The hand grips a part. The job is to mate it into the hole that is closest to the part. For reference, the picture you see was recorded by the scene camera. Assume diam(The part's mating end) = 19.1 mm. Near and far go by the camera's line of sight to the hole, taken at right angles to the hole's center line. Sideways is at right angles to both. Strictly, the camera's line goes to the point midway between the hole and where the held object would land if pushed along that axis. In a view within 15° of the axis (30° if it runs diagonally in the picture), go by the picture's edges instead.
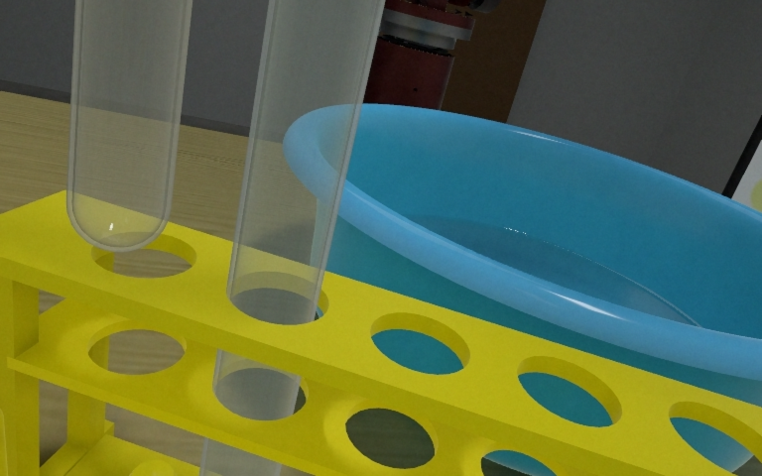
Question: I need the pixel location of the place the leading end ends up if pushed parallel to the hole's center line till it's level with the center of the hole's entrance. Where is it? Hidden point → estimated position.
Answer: (116, 259)
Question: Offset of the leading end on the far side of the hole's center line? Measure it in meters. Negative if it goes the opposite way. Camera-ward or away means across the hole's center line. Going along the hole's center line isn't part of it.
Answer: -0.0032
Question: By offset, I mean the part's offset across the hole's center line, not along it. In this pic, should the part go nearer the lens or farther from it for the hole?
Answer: Farther
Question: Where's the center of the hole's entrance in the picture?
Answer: (145, 253)
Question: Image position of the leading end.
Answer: (117, 248)
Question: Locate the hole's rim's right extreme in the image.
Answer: (197, 255)
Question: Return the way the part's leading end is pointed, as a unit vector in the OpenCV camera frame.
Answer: [-0.21, 0.93, 0.29]
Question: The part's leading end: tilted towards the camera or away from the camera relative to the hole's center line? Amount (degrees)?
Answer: towards, 6.2°
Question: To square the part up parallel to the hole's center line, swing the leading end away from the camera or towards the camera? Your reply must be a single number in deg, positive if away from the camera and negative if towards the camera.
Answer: 6.2
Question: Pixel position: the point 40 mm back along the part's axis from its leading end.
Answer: (131, 54)
